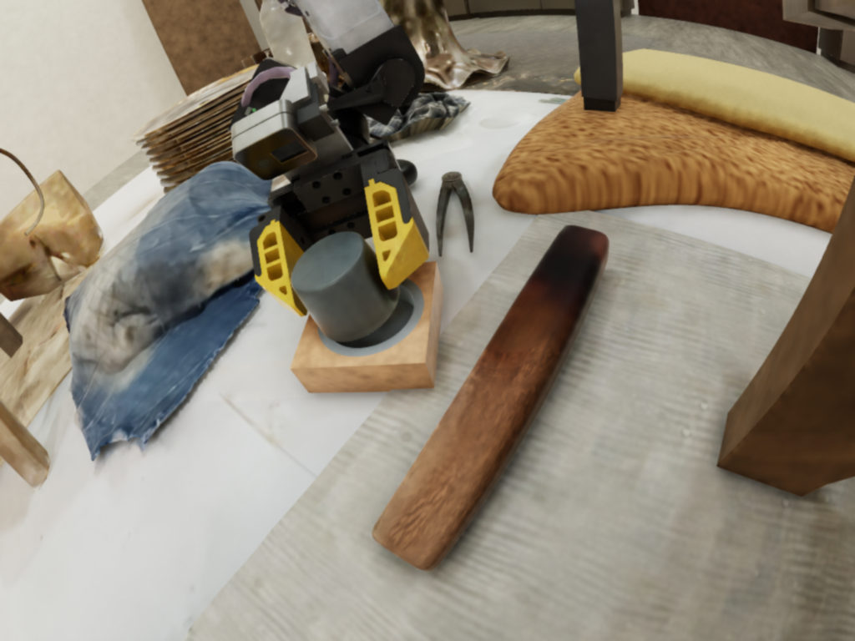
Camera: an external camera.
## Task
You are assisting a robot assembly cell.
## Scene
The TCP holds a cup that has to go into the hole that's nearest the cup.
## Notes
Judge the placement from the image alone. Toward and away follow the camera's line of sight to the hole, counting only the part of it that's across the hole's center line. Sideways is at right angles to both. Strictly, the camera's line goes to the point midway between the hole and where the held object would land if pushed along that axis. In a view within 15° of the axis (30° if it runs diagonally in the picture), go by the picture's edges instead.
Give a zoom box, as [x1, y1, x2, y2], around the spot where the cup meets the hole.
[230, 210, 430, 410]
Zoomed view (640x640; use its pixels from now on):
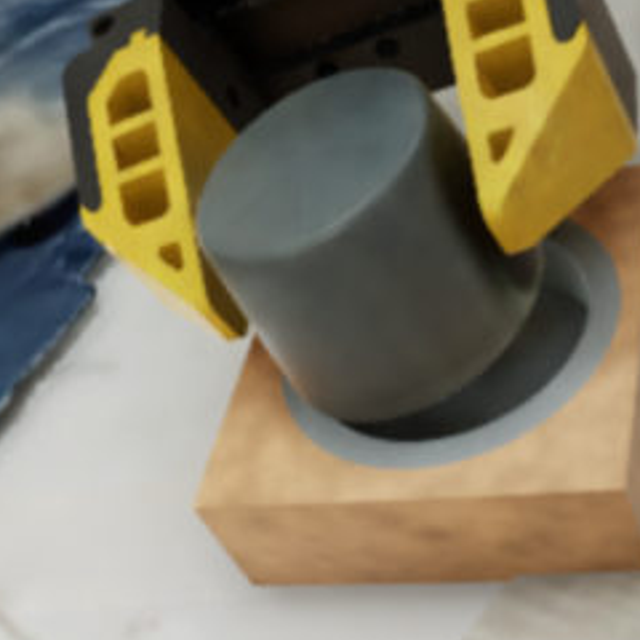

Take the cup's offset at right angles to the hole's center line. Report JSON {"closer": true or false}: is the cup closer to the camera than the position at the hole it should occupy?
{"closer": false}

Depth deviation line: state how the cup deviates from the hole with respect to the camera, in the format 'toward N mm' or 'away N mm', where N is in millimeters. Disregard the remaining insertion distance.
away 5 mm

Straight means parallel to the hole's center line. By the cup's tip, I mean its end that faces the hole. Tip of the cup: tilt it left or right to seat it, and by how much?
Left by 9°

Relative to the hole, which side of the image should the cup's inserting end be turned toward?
Left

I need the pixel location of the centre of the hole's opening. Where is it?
(446, 325)

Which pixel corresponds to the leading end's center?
(411, 304)

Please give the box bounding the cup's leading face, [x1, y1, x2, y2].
[290, 198, 543, 423]

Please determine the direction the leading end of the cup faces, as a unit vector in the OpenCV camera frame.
[0.35, 0.60, 0.72]

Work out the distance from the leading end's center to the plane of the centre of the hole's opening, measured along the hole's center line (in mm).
5

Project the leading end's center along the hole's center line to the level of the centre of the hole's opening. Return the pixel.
(419, 320)

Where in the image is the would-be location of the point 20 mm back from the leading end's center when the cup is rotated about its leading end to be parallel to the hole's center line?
(378, 233)
